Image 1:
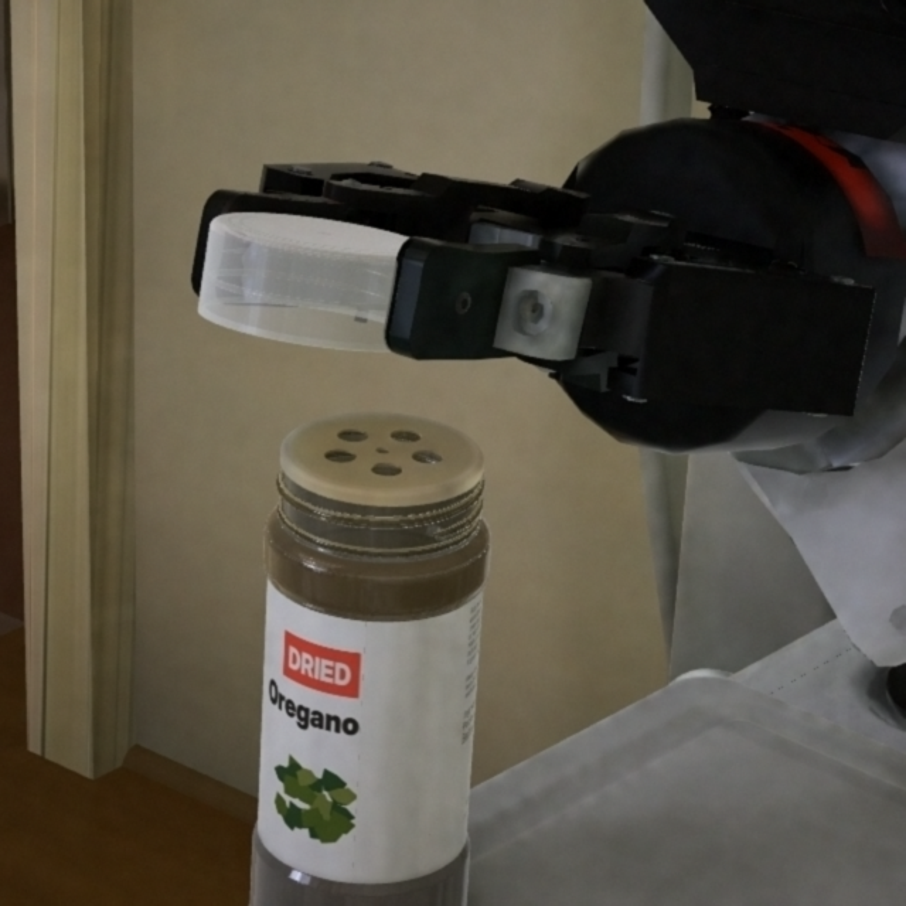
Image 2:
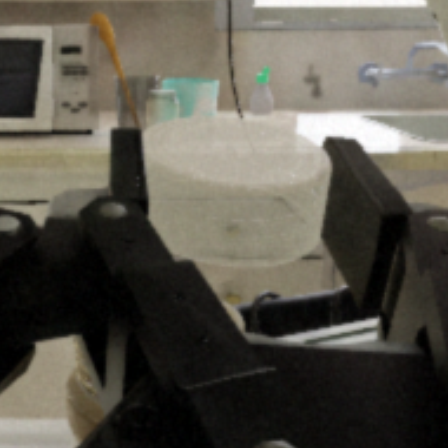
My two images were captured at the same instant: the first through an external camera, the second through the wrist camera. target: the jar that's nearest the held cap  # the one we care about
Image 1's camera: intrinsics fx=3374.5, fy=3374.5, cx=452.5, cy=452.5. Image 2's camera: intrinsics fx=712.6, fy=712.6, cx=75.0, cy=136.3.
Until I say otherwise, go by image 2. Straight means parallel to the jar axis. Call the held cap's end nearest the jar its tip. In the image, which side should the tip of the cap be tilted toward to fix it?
Right
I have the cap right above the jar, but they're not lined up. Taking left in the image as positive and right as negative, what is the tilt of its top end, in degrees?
-5°
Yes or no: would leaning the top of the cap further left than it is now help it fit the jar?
yes
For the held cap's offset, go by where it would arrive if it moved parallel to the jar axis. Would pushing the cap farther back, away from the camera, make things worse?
Yes
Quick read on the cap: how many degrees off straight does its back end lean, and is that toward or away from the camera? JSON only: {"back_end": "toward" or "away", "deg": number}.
{"back_end": "toward", "deg": 13}
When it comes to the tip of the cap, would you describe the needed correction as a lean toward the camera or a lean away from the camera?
Toward
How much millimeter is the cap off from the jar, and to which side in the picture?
15 mm to the right
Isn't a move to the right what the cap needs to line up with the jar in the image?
No
